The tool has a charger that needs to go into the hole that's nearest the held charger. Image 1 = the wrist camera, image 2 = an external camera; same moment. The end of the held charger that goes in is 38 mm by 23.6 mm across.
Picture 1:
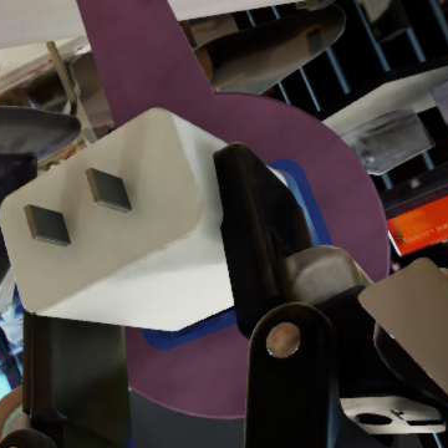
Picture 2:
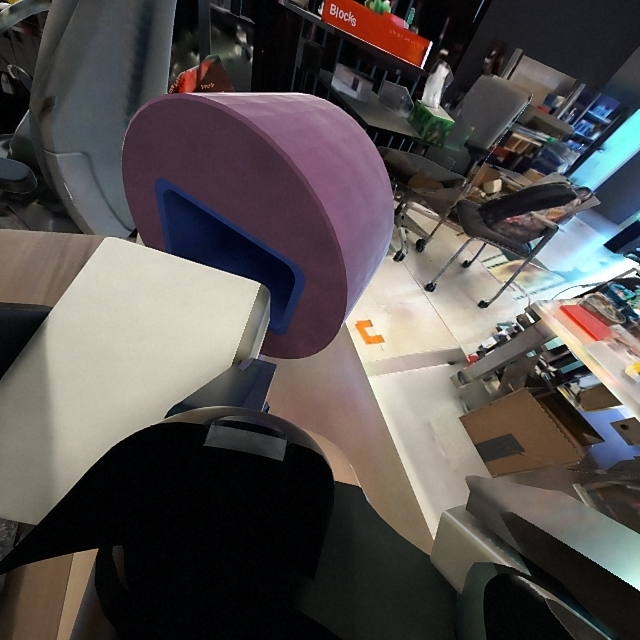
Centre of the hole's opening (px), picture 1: (223, 255)
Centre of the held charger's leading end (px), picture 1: (222, 253)
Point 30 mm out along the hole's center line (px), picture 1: (218, 255)
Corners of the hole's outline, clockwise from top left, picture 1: (115, 234), (288, 163), (334, 277), (160, 347)
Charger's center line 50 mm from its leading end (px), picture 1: (88, 211)
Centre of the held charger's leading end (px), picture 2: (200, 284)
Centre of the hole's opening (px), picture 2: (226, 267)
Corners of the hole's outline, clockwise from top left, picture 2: (160, 182), (299, 270), (278, 333), (173, 264)
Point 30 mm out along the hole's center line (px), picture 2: (123, 335)
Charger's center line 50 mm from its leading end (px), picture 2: (85, 518)
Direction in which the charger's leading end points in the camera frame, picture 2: [0.21, -0.89, 0.41]
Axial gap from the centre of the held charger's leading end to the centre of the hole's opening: 9.4 mm
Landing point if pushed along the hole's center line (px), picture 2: (225, 267)
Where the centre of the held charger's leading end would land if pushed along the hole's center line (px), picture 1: (223, 253)

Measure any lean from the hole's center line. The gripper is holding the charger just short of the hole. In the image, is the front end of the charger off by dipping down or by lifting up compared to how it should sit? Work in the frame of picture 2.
up

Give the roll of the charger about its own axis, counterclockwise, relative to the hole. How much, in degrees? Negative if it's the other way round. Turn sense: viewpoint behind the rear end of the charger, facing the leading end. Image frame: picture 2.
1

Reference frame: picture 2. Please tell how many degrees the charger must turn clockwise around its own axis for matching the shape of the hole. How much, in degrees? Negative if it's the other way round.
1

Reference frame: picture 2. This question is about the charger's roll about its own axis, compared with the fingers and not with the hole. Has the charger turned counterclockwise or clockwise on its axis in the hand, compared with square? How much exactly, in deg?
0°

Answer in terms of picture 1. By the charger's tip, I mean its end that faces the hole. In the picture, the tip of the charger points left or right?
right

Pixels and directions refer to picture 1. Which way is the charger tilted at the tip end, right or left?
Right
